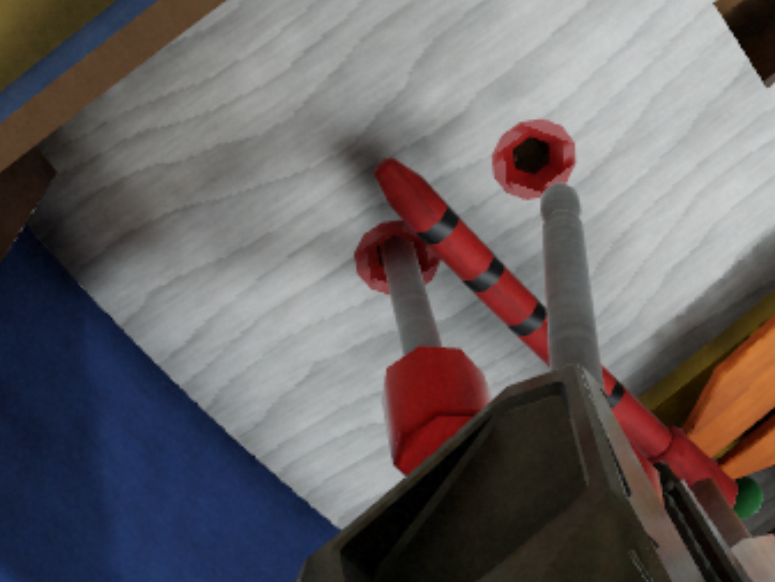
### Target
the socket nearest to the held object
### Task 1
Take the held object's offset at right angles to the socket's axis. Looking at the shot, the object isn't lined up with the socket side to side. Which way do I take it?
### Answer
Right
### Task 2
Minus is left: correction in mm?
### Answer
1 mm
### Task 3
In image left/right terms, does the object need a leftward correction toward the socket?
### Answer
No
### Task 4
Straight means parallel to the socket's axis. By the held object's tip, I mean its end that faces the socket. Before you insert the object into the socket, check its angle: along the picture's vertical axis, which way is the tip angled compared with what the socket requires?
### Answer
Up
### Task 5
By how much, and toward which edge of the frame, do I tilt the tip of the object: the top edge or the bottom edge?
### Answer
8° toward the bottom edge
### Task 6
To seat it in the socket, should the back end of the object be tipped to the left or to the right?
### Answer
right
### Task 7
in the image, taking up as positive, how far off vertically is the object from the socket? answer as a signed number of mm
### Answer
+2 mm
